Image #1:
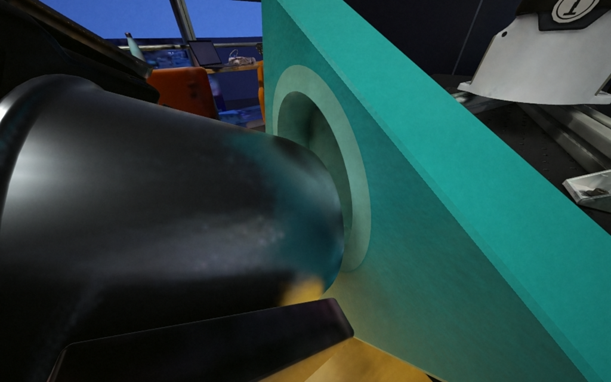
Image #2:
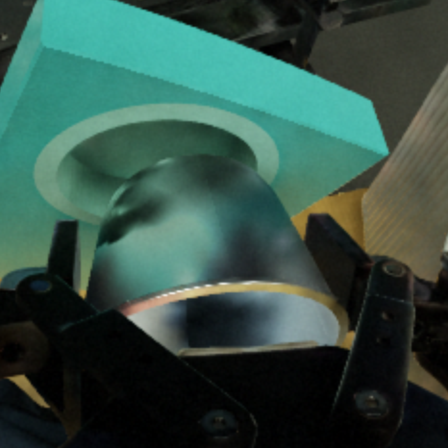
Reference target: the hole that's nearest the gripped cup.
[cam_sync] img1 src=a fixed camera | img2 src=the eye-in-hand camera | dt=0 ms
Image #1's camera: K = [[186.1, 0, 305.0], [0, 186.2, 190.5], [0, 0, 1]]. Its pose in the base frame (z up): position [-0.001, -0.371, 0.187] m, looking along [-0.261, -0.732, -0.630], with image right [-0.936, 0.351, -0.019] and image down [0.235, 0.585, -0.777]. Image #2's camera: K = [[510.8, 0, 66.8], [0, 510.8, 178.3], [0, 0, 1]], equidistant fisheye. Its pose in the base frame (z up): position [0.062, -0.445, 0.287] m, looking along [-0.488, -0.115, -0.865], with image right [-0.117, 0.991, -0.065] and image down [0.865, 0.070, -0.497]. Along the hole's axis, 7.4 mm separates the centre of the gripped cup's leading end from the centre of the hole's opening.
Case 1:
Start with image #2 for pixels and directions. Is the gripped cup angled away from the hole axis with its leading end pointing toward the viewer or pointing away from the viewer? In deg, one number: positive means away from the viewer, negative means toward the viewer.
+15
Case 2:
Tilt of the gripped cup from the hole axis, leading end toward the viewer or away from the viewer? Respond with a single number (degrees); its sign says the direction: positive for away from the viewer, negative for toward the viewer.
+15
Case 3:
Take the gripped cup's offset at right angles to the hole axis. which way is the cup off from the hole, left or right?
right
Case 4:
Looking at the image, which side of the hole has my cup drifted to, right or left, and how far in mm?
Right, 9.7 mm
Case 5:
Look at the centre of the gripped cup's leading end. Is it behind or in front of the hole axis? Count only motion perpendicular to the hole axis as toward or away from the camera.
behind
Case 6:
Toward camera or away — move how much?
11.8 mm toward the camera.
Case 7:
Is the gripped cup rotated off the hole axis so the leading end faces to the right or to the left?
left
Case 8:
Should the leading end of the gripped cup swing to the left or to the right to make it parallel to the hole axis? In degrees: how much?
3 degrees right
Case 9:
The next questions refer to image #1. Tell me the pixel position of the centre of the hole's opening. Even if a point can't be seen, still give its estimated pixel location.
[304, 177]
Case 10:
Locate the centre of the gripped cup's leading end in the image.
[300, 216]
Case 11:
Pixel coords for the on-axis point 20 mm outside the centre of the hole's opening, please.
[259, 190]
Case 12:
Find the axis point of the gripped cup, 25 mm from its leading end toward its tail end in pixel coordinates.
[237, 226]
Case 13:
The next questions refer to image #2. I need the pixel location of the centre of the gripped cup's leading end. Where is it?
[188, 212]
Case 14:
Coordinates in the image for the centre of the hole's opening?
[157, 179]
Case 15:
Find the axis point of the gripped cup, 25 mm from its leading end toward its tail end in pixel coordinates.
[198, 272]
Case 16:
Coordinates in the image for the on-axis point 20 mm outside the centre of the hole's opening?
[160, 235]
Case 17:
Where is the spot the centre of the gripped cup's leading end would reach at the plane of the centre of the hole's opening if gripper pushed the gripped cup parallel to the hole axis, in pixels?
[187, 193]
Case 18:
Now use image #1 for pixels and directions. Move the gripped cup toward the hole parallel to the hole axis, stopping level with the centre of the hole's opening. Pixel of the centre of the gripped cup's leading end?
[316, 210]
